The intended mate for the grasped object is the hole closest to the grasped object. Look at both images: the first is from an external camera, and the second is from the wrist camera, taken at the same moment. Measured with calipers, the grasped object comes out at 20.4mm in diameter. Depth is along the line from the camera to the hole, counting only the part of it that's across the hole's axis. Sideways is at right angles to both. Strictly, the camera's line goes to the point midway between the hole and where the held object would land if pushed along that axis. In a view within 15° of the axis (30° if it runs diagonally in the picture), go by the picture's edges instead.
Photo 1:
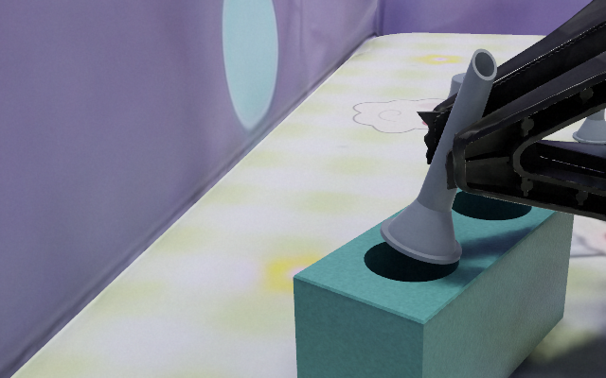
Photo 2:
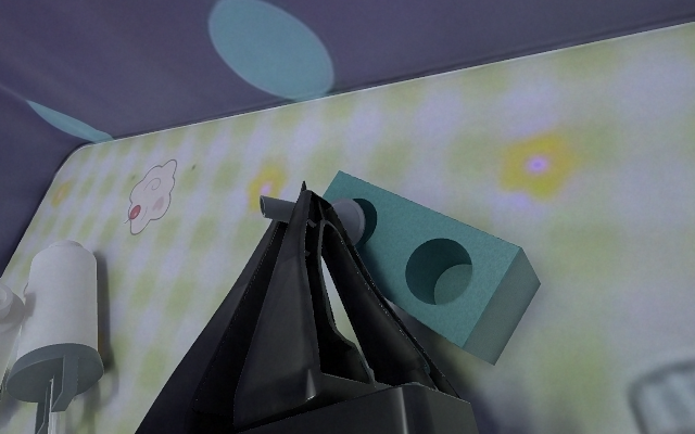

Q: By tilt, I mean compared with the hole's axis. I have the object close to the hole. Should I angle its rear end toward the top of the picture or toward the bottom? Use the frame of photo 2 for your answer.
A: Top
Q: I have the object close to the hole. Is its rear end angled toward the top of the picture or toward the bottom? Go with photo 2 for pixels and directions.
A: Bottom
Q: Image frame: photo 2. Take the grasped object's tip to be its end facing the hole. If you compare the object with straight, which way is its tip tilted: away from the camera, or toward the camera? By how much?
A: Away from the camera, 11 degrees
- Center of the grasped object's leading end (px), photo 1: (420, 241)
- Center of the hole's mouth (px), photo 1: (411, 259)
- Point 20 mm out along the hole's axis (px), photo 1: (412, 184)
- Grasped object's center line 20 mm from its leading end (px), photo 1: (446, 168)
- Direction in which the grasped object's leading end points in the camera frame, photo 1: [-0.25, 0.89, 0.39]
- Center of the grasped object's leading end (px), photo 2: (342, 223)
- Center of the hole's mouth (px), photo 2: (351, 223)
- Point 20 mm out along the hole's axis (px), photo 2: (324, 202)
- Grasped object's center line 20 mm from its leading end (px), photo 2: (312, 217)
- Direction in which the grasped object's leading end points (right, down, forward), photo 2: [0.51, 0.13, 0.85]
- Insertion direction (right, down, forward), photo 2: [0.52, 0.40, 0.76]
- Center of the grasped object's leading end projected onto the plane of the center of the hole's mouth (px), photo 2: (349, 228)
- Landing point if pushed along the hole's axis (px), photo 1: (419, 261)
